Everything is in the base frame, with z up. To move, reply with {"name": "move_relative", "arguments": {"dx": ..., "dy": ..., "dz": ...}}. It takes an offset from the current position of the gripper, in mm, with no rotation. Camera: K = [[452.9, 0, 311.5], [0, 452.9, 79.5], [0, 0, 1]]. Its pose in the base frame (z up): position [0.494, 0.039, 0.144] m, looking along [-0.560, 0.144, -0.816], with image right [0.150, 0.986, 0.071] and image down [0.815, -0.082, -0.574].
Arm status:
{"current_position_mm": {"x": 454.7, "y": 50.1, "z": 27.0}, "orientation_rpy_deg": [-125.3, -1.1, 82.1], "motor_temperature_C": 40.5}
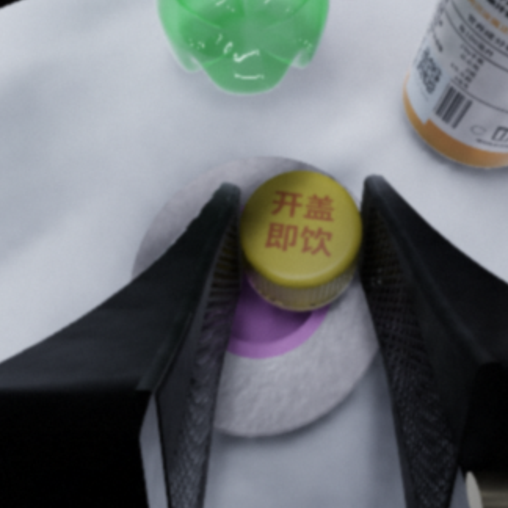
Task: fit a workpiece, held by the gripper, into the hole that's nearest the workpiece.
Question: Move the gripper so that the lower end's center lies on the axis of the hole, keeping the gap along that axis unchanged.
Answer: {"name": "move_relative", "arguments": {"dx": 3.6, "dy": -10.3, "dz": 0.0}}
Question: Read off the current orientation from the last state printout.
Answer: [-125.3, -1.1, 82.1]
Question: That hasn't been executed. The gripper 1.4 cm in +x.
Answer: {"name": "move_relative", "arguments": {"dx": 14.0, "dy": 0.0, "dz": 0.0}}
